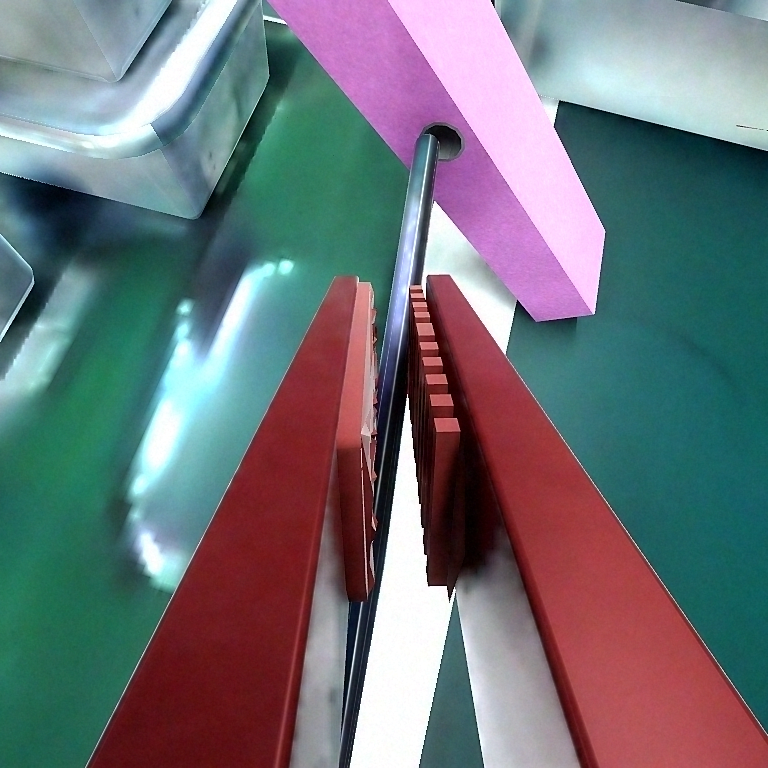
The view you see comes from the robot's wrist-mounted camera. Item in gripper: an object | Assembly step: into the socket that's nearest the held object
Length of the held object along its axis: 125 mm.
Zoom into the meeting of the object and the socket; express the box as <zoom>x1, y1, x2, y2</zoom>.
<zoom>350, 70, 510, 230</zoom>
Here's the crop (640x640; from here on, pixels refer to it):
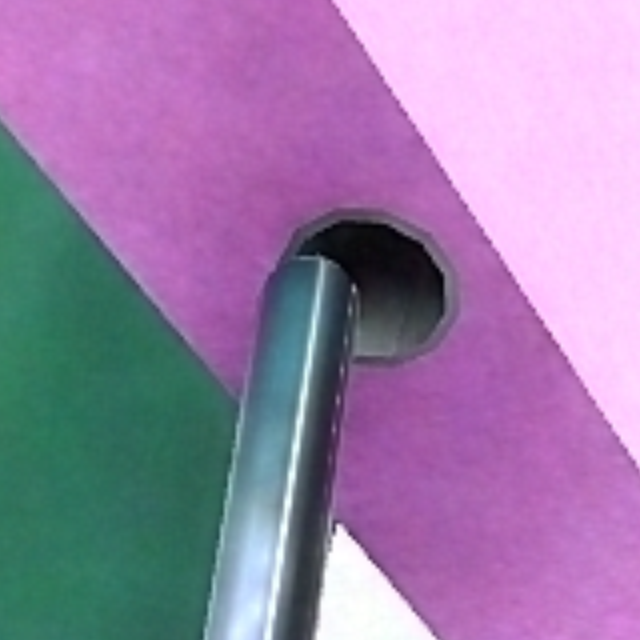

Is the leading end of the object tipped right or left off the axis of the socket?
Left

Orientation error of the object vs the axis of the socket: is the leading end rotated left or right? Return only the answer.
Left

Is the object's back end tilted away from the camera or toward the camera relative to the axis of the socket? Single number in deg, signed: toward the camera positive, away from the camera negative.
1

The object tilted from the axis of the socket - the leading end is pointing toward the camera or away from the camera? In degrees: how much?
Away, 1 deg

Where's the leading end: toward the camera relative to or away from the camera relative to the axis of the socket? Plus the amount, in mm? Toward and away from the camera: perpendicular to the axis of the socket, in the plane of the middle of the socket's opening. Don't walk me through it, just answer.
Toward, 1 mm

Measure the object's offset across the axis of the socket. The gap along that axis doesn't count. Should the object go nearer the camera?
No

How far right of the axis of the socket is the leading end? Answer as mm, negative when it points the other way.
-3

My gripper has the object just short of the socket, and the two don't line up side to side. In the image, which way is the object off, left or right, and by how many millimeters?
Left, 3 mm
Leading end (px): (311, 285)
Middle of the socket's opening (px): (367, 291)
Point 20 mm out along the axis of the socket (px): (285, 572)
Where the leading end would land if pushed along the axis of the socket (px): (320, 256)
